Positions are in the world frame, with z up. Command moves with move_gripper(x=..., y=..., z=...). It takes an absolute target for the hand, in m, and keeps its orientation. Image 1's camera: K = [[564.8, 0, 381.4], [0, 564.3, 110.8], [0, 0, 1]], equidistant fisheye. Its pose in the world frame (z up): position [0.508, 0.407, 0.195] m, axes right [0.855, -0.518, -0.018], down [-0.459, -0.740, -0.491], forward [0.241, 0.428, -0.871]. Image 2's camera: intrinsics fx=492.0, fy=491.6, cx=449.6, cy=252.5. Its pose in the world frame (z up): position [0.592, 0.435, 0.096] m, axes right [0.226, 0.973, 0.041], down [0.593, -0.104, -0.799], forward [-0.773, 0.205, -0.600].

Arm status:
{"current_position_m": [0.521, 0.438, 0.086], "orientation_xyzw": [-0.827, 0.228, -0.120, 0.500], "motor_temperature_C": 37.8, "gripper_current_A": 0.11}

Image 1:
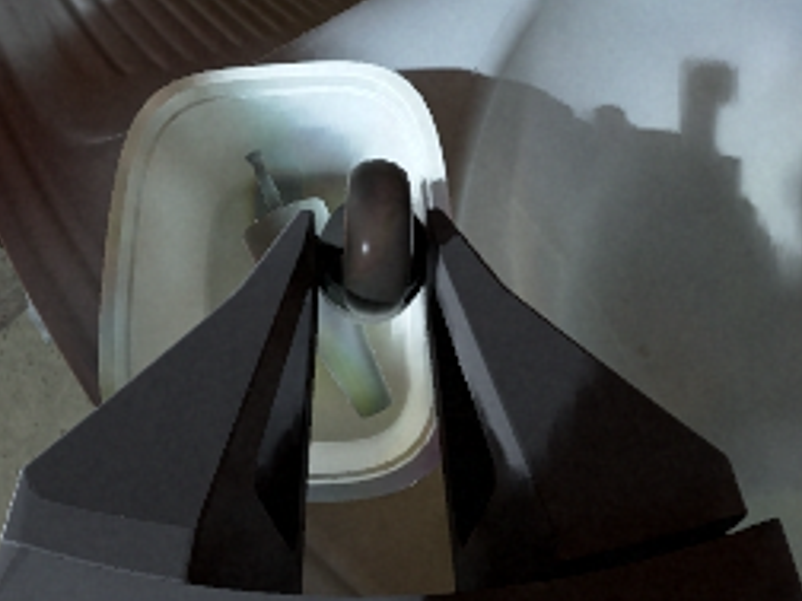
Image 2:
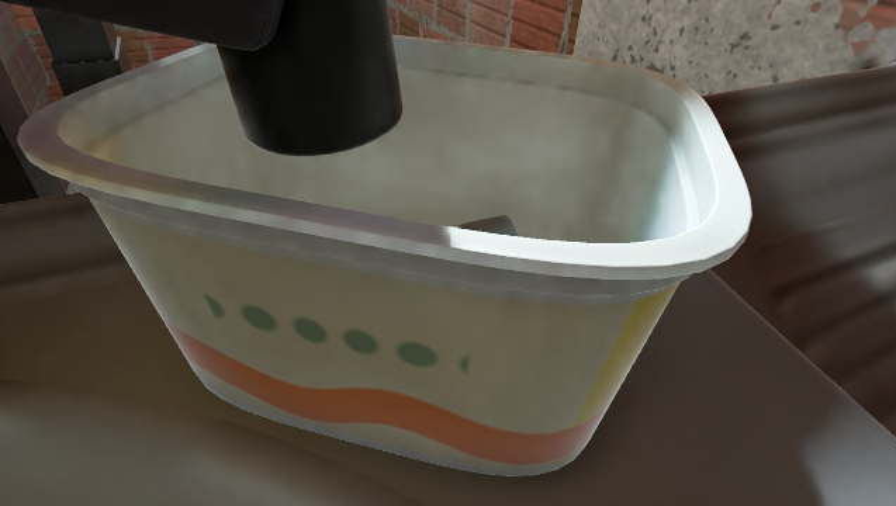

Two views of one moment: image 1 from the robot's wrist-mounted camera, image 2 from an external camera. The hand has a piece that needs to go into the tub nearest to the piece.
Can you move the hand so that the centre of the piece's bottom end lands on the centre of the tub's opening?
move_gripper(x=0.502, y=0.454, z=0.082)
